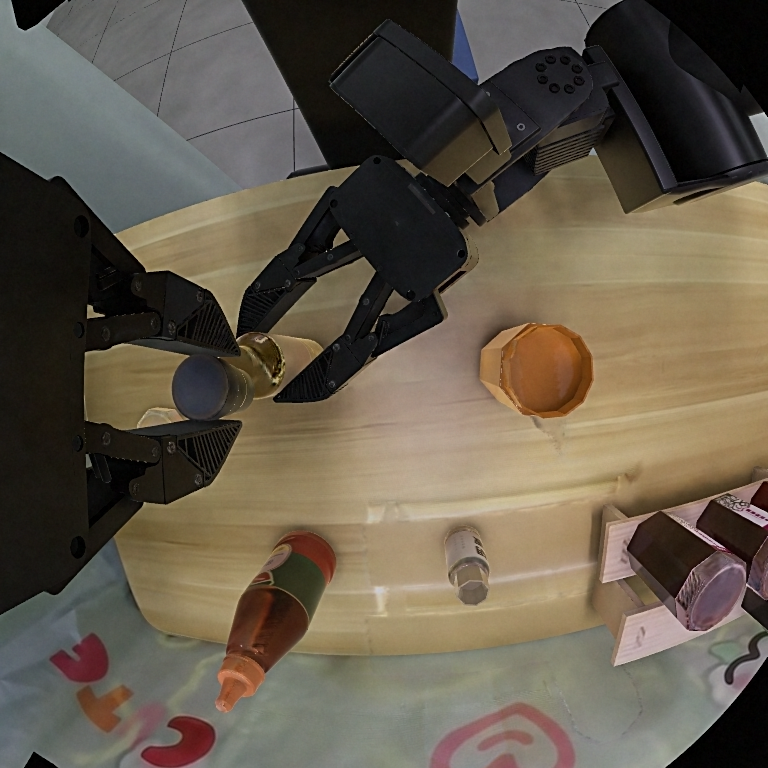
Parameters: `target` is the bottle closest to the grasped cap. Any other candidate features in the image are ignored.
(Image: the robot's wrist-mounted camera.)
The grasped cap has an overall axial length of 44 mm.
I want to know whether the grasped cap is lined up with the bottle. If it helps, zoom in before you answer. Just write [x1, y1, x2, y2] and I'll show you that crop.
[160, 330, 300, 470]
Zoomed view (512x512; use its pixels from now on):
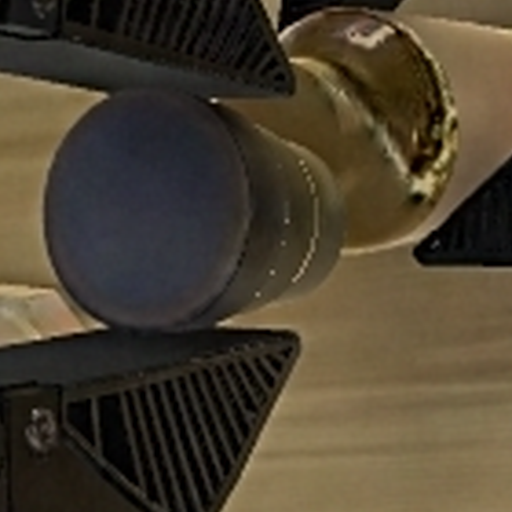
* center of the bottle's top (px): (273, 135)
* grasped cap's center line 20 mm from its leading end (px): (219, 219)
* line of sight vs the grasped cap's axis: 23.6 degrees
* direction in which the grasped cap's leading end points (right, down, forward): [0.02, 0.05, 1.00]
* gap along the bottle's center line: 0.0050 m
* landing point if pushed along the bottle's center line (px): (285, 220)
